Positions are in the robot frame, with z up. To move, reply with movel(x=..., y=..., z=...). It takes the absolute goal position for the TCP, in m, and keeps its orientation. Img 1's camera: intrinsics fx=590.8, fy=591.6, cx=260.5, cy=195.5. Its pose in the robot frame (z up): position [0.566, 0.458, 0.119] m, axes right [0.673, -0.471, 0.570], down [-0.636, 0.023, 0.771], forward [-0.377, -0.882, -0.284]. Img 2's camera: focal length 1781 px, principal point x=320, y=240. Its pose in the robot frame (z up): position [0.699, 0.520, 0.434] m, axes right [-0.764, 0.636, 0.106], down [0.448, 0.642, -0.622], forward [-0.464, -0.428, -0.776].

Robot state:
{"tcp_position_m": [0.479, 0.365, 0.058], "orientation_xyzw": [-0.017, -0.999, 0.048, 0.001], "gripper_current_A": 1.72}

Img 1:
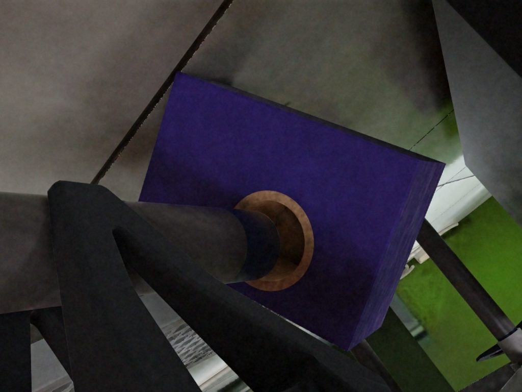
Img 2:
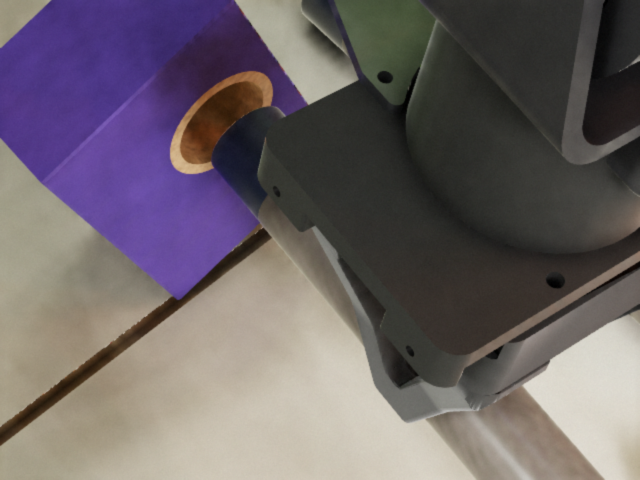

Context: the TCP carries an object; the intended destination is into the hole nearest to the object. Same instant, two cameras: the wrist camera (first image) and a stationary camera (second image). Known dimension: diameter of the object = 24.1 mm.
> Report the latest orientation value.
[-0.017, -0.999, 0.048, 0.001]

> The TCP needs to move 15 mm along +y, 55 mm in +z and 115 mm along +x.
movel(x=0.594, y=0.380, z=0.113)
